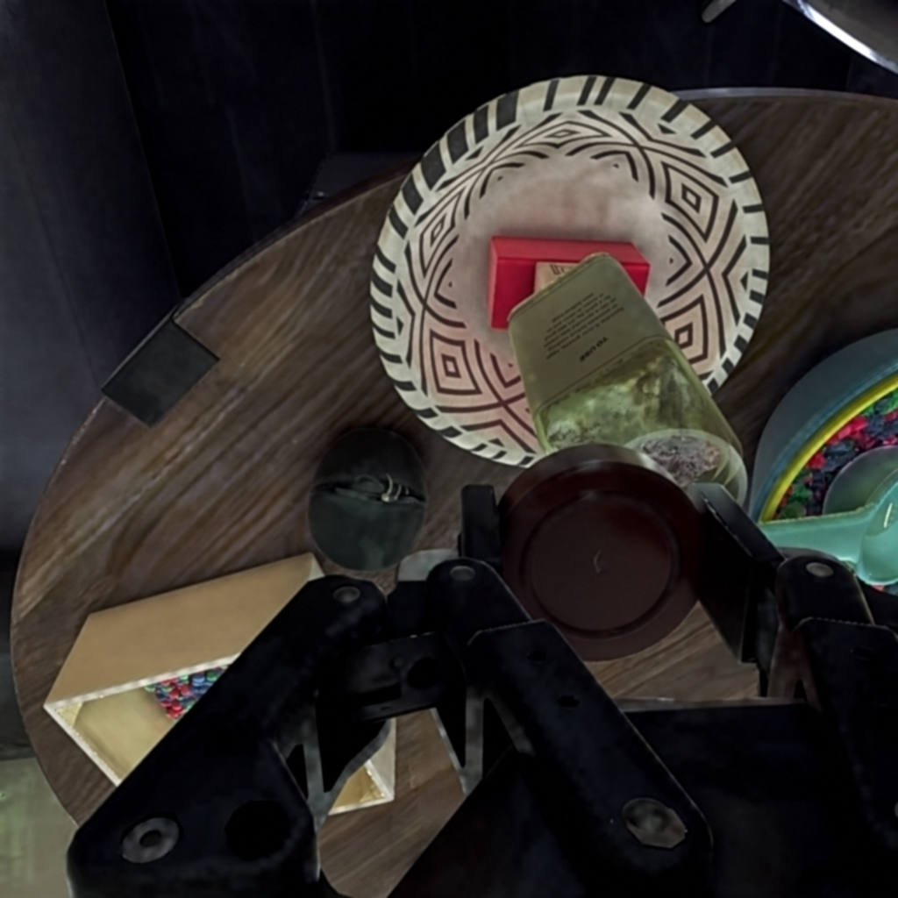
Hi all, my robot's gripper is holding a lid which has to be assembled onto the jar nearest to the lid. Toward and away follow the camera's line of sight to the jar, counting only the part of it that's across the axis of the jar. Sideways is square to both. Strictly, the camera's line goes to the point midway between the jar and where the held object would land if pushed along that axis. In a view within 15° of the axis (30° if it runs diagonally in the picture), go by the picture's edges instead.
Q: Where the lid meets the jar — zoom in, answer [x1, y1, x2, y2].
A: [340, 210, 890, 760]
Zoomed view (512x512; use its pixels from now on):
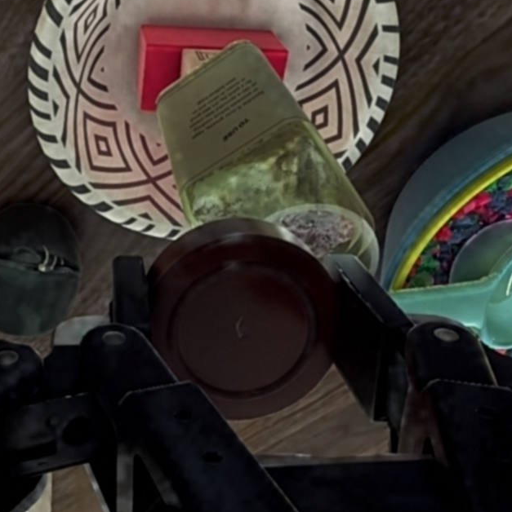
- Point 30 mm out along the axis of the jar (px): (341, 348)
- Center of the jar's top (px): (302, 268)
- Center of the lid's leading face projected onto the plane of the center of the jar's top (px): (220, 269)
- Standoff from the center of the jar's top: 15.8 mm
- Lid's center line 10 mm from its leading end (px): (240, 328)
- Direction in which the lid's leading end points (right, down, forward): [-0.01, -0.32, 0.95]
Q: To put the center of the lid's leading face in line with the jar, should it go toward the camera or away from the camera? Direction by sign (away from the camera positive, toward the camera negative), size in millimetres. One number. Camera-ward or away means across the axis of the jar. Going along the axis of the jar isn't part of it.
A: +8.8
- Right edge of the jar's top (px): (377, 241)
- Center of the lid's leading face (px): (232, 308)
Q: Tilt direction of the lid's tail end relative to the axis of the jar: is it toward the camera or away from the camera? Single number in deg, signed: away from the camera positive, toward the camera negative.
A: -13
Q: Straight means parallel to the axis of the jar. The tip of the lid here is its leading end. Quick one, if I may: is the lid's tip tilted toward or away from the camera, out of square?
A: Away
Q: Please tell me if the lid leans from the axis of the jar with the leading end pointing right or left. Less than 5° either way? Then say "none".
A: none
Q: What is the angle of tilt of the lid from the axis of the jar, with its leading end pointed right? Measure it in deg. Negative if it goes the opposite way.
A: -4
